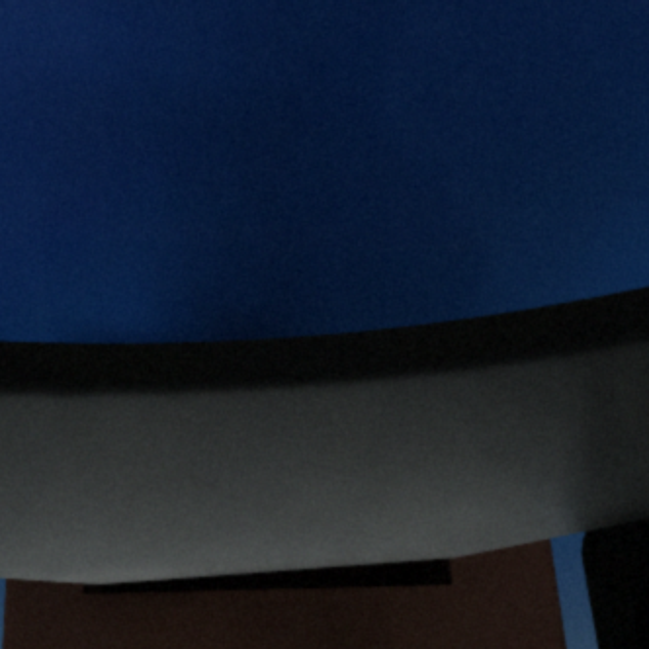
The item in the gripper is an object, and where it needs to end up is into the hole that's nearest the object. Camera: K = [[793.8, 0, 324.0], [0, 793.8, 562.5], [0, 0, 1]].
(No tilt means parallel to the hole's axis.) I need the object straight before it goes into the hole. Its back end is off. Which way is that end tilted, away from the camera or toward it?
Toward the camera.
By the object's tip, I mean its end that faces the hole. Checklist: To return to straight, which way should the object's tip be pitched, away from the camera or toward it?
The tip should be pitched 15° toward the camera.
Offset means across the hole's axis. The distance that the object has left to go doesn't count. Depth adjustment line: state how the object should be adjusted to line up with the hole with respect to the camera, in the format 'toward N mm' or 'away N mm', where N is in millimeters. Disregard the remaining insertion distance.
away 1.8 mm
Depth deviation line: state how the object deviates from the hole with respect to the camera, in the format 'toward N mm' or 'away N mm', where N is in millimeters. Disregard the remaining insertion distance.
toward 1.8 mm
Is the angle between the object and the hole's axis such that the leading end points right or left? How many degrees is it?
right, 1°
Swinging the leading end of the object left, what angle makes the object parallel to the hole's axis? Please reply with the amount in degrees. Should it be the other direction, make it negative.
1
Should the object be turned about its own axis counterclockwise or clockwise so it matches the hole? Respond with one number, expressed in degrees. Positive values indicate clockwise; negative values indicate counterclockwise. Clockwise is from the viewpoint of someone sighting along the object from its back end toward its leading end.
2
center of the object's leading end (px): (275, 516)
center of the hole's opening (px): (271, 527)
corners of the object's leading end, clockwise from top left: (89, 474), (447, 451), (456, 557), (96, 584)
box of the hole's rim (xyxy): [83, 467, 452, 593]
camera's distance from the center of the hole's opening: 16.6 cm
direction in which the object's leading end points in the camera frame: [-0.07, 0.04, 1.00]
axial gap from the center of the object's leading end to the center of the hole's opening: 11.4 mm
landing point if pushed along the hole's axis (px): (270, 535)
